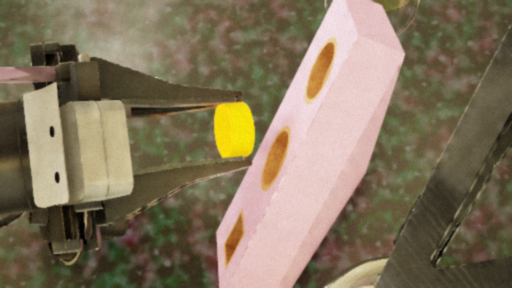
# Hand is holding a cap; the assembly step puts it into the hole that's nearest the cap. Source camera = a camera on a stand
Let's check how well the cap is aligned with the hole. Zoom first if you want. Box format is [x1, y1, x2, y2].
[180, 60, 360, 240]
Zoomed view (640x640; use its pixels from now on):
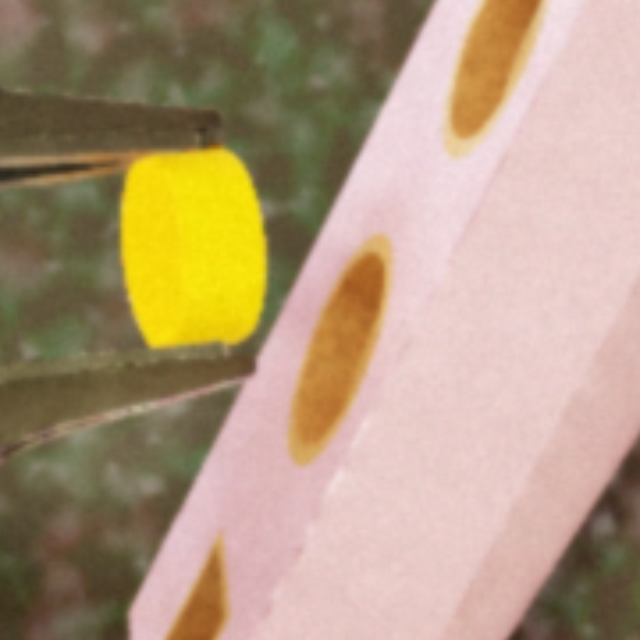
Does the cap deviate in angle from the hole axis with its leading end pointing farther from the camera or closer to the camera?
farther
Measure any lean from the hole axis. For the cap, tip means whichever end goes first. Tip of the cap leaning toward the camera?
No
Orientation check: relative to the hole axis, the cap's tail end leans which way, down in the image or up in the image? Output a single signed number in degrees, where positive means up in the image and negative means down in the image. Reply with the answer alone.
-24
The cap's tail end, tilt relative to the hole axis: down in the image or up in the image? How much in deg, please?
down, 24 degrees
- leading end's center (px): (234, 245)
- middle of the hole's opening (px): (339, 349)
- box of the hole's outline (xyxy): [296, 250, 384, 447]
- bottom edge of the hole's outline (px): (303, 447)
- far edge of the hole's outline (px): (314, 339)
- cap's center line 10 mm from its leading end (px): (169, 250)
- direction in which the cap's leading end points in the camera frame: [0.93, -0.09, 0.34]
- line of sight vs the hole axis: 75 degrees
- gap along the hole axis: 0.020 m
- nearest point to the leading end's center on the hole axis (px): (215, 303)
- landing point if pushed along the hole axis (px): (358, 291)
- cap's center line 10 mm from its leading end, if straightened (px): (171, 221)
